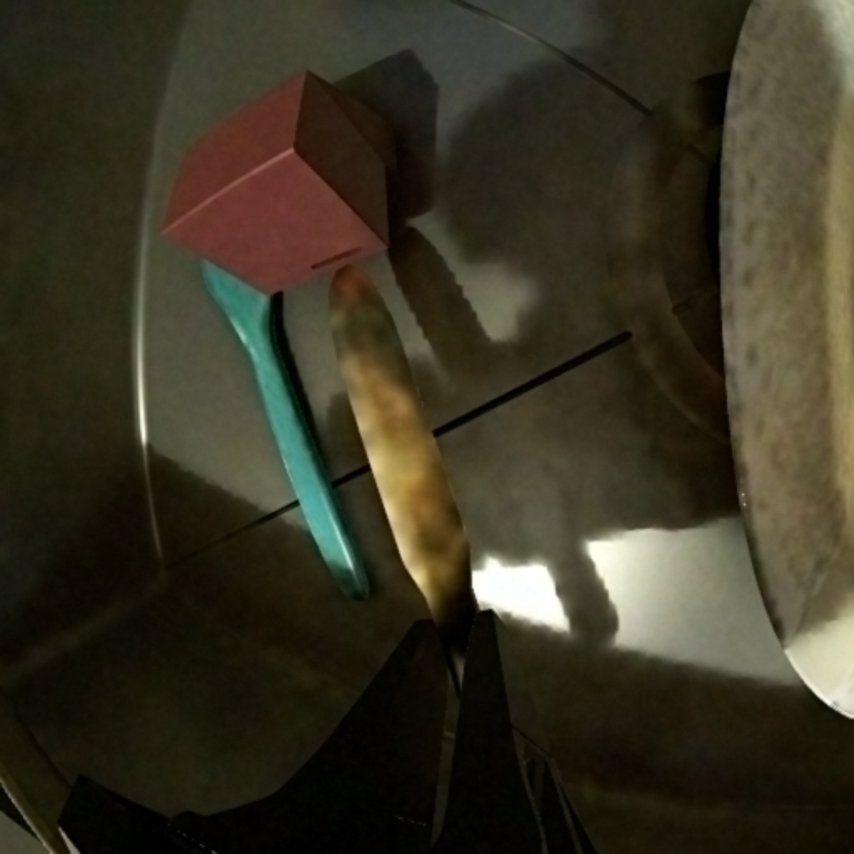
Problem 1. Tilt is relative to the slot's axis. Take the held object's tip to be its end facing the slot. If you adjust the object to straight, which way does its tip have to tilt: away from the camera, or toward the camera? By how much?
Away from the camera, 6 degrees
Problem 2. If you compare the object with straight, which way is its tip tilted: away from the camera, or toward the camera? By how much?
Toward the camera, 6 degrees
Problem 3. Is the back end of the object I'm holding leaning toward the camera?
No.
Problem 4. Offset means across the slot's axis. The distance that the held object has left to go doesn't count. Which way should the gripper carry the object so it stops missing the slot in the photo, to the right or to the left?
It should carry it to the left.
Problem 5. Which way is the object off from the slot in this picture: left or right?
right
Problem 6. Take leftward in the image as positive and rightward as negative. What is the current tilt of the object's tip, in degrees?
14°
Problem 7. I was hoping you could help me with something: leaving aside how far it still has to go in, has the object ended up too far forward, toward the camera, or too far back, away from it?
back
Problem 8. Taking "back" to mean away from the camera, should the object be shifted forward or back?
forward
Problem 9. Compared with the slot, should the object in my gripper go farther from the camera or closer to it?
It should go closer to the camera.
